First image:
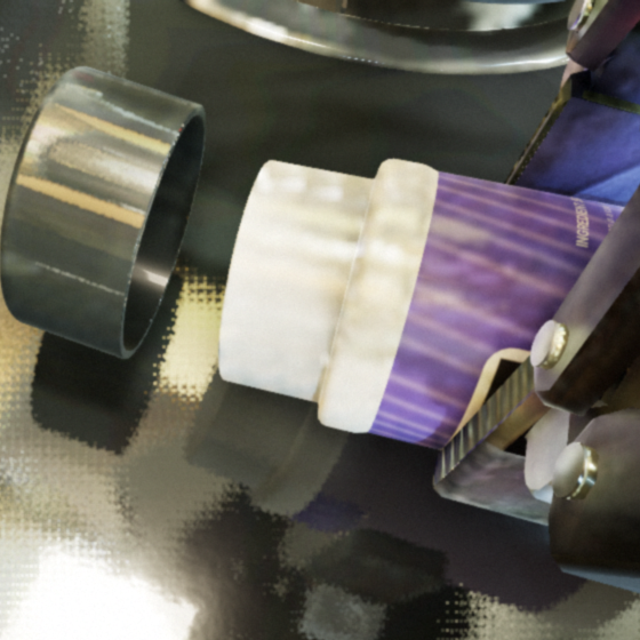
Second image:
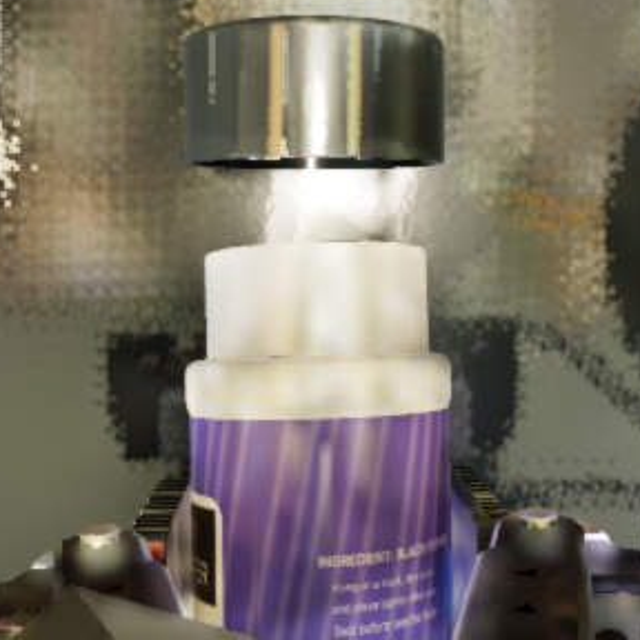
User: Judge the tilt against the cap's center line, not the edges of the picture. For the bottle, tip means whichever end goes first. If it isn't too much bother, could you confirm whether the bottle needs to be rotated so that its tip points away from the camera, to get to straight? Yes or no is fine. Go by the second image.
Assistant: No
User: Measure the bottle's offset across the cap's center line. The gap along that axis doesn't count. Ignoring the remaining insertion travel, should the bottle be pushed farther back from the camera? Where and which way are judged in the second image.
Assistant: No.
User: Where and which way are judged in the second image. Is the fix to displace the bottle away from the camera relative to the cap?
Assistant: No
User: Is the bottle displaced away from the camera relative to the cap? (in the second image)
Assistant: Yes
